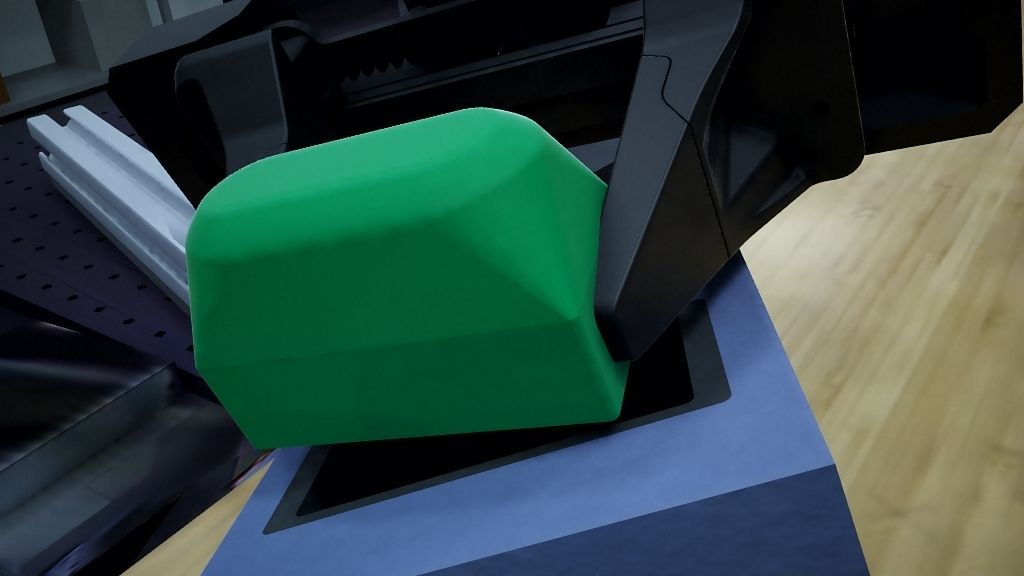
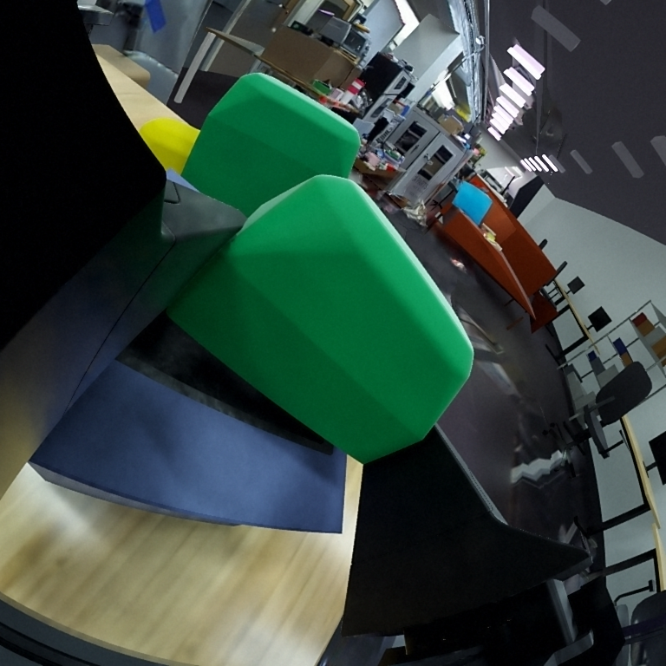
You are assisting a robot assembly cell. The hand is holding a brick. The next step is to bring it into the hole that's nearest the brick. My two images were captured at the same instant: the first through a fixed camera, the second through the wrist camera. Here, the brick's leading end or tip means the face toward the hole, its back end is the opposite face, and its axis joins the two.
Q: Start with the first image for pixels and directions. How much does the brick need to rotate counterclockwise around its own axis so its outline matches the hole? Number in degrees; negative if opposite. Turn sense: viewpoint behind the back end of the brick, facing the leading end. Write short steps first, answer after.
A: Across its leading end, its midline runs from [292, 384] to [634, 345]
Matched to the hole, that would run from [277, 415] to [635, 313]
So it's rolled about 14° clockwise
Answer: +14
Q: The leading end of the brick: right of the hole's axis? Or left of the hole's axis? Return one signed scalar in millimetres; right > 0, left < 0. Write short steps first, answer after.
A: Leading end at [448, 366], hole at [495, 409]
Gap along the axis ≈ 9.1 mm
Pushed straight in, it lands at [469, 412]
Its miss has a component of 25.5 px left
Scale that way ≈ 5.99 px/mm
Offset = 25.5 / 5.99 = 4.3 mm
Answer: -4.3
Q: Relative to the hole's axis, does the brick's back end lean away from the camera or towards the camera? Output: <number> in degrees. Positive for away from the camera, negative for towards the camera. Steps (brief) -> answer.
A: If it were straight, the brick would be seen about 69° from end-on
It's seen about 56° from end-on
Its back end leans 69 - 56 = 13° towards the camera, so its leading end points away from the camera
Answer: -13
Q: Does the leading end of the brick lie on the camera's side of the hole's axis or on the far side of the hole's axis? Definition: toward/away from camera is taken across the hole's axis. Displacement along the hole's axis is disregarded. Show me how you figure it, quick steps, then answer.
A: The first image: leading end at [448, 366], hole at [495, 409]
The second image: leading end at [289, 360], hole at [253, 354]
Let g be the gap along the axis, d the offset away from the first image's camera, and s the offset to the right in the first image
s ≈ -4.3 mm
In the first image it looks 9.6 mm out along the axis: 0.91 g + 0.42 d + 0.01 s = 9.6
In the second image it looks 4.8 mm across the axis (down is positive): 0.91 d - 0.42 s = 4.8
Solving: g = 9.1 mm, d = 3.3 mm
Answer: Far side
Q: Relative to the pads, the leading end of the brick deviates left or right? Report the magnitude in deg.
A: 0°
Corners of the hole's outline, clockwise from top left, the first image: [348, 415], [677, 311], [695, 401], [293, 518]
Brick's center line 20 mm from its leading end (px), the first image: [398, 272]
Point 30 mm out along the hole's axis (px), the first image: [423, 248]
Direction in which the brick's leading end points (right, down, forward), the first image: [0.35, 0.78, 0.52]
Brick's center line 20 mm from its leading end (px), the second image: [350, 320]
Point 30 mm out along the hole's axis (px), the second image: [343, 318]
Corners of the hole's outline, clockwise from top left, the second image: [176, 241], [331, 355], [323, 445], [123, 350]
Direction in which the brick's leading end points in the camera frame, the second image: [-0.76, 0.50, 0.41]
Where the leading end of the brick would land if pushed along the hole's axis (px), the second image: [265, 368]
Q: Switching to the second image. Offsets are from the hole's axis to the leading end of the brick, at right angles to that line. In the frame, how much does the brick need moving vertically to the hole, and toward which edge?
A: 4.7 mm, toward the top edge
